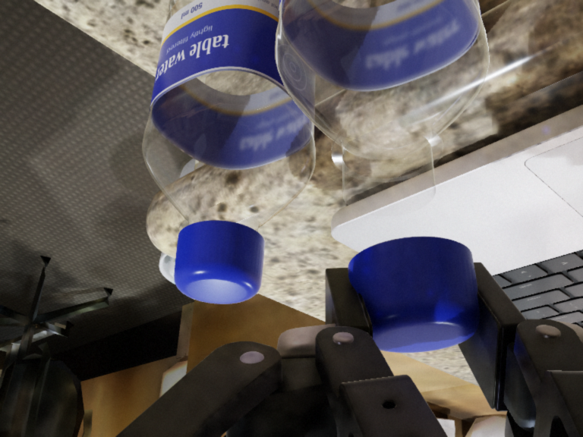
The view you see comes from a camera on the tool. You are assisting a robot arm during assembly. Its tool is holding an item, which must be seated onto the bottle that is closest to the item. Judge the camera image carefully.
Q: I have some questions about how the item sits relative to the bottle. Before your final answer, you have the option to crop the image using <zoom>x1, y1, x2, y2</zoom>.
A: <zoom>260, 110, 510, 360</zoom>
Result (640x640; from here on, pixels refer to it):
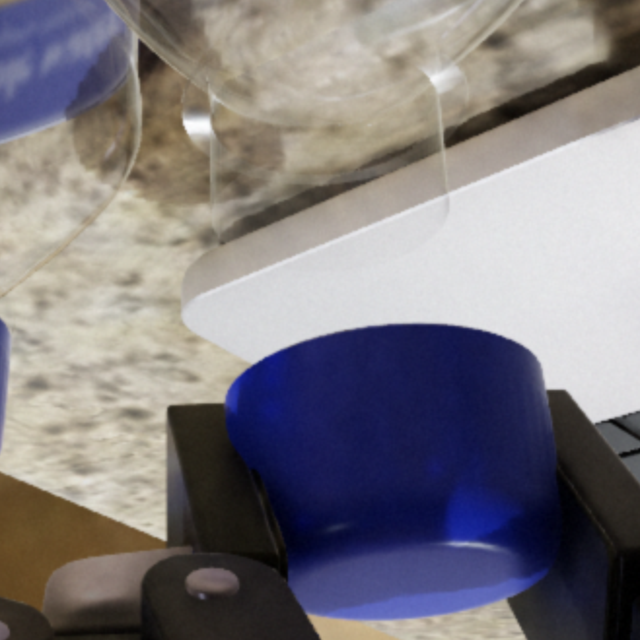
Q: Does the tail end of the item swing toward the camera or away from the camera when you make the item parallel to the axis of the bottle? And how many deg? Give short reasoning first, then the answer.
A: Leading end at [381, 390]
20 mm back along its center line: [406, 585]
If it were straight, that would be at [394, 584]
The difference has a component of 1.3 px away from the camera
At about 3.34 px/mm, that's 1.3 / 3.34 = 0.4 mm
Its tail end leans asin(0.4 / 20) = 1° that way, so its leading end points toward the camera
Answer: toward, 1 deg
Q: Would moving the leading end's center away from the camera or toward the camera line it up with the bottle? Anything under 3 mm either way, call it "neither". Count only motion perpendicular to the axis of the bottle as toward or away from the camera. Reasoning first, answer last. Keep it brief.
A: Leading end at [381, 390], bottle at [329, 214]
Gap along the axis ≈ 22.1 mm
Pushed straight on, it lands at [368, 201]
Its miss has a component of 10.7 px toward the camera
Scale that way ≈ 4.81 px/mm
Offset = 10.7 / 4.81 = 2.2 mm
Answer: neither
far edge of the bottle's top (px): [333, 271]
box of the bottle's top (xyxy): [212, 150, 447, 271]
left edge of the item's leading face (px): [224, 405]
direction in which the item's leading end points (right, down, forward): [-0.03, -0.88, 0.47]
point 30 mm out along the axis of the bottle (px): [342, 474]
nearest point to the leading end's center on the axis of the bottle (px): [339, 401]
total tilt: 3 deg
